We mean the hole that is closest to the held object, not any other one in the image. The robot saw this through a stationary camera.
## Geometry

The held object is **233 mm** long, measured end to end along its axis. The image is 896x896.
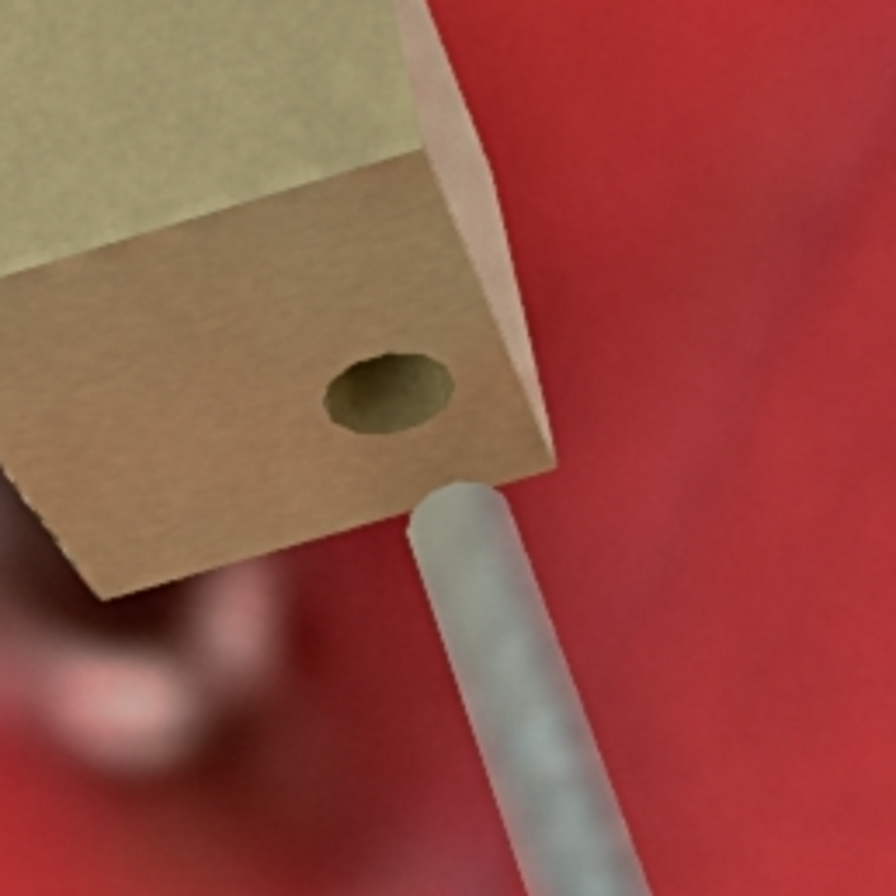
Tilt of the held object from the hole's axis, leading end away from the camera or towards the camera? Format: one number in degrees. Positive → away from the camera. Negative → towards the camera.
+14
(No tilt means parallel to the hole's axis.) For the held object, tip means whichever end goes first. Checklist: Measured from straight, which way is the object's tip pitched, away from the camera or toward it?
The tip is pitched 14° away from the camera.
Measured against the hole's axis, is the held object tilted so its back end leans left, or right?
Right
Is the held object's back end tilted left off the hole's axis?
No
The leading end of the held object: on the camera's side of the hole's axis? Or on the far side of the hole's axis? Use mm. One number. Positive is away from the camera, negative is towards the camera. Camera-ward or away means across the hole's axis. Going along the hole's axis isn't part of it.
+0.8
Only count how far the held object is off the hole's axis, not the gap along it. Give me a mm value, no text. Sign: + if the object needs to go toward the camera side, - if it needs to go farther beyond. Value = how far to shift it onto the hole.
0.8
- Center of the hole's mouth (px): (389, 394)
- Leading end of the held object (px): (456, 514)
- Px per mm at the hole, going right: 15.1
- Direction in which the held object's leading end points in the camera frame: [-0.26, -0.77, 0.58]
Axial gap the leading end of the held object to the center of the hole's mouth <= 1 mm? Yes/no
No
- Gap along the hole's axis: 9.7 mm
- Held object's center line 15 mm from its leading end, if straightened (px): (497, 711)
